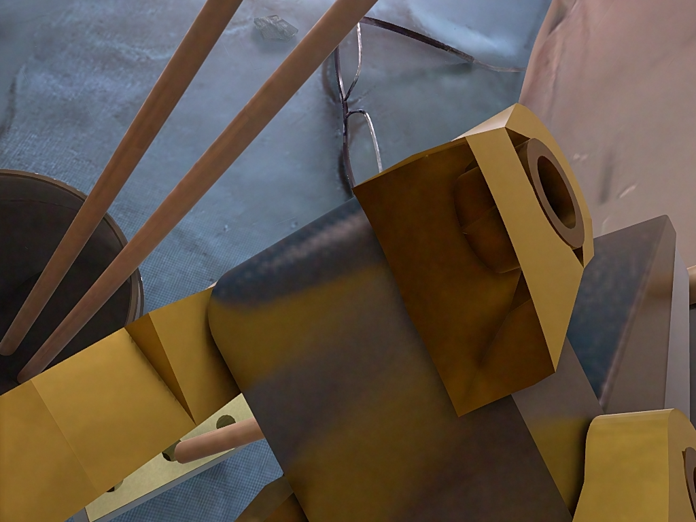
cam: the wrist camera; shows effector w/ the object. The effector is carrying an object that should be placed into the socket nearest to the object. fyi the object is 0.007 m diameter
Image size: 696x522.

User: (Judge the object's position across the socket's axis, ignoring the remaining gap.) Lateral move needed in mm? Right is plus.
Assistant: -1.2 mm
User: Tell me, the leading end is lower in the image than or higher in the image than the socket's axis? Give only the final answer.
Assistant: Lower
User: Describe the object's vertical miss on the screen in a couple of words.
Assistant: Too far down
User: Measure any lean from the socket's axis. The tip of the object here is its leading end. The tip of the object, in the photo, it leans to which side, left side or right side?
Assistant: left
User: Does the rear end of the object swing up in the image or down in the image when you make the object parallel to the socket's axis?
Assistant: Down
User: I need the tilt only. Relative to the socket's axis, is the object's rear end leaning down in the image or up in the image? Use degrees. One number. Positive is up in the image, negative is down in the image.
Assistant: +4
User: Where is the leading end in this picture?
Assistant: (182, 452)
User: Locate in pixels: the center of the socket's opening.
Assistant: (173, 449)
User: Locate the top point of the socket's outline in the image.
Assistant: (175, 438)
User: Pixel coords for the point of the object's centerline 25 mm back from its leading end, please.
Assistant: (236, 435)
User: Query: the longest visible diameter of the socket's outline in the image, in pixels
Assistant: 24 px
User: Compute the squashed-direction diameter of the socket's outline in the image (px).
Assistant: 22 px
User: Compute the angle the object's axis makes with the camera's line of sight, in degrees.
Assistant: 39 degrees
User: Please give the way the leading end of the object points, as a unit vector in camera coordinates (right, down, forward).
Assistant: [-0.82, 0.40, 0.42]
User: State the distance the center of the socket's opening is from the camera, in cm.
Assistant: 18.0 cm
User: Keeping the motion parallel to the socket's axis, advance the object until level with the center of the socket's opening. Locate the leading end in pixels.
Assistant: (175, 459)
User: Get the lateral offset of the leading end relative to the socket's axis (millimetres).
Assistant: 3.2 mm
